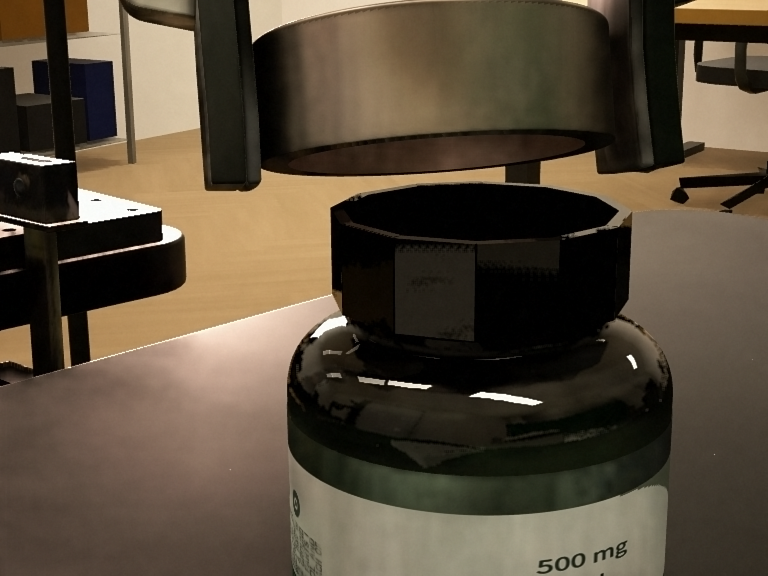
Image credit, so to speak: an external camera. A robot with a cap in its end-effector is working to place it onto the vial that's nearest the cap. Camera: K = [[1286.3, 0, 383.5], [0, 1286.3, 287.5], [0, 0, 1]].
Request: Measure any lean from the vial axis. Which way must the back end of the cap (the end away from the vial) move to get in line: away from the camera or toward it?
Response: Toward it
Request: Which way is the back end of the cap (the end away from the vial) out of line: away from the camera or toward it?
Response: Away from the camera
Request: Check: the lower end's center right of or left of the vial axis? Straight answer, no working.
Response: left
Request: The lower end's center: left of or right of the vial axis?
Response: left
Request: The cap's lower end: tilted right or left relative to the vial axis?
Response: right
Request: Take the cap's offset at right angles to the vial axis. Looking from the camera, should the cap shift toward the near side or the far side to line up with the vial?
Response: Far side
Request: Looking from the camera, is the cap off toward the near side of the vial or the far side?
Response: Near side
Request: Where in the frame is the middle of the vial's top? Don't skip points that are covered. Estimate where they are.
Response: (479, 208)
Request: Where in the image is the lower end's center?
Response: (436, 156)
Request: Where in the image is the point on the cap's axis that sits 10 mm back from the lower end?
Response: (431, 90)
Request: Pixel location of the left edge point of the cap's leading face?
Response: (260, 169)
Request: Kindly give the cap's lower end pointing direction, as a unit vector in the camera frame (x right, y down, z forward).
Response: [0.07, 1.00, -0.01]
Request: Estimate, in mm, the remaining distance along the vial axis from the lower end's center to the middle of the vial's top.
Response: 9.9 mm
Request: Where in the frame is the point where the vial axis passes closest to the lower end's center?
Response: (480, 147)
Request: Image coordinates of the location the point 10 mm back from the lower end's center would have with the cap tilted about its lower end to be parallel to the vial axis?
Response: (436, 90)
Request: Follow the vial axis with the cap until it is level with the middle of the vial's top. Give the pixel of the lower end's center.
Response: (435, 219)
